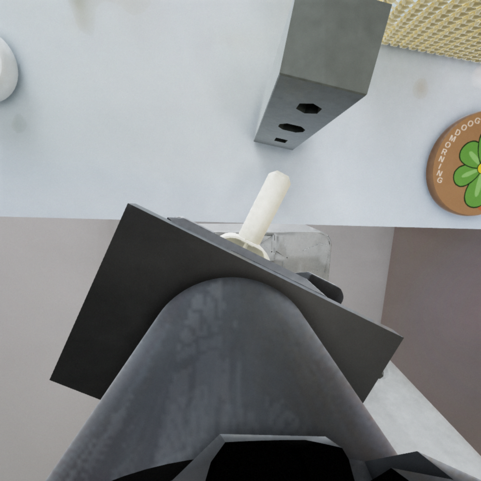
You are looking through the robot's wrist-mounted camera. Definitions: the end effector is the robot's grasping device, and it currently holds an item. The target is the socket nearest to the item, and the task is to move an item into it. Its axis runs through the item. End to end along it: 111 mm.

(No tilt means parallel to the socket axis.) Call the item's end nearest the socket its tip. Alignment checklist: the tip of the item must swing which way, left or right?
left
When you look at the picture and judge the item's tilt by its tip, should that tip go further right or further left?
The tip should go further left.
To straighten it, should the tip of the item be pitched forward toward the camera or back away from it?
The tip should be pitched forward toward the camera.
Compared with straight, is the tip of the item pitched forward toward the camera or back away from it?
The tip is pitched back away from the camera.
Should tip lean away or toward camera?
toward
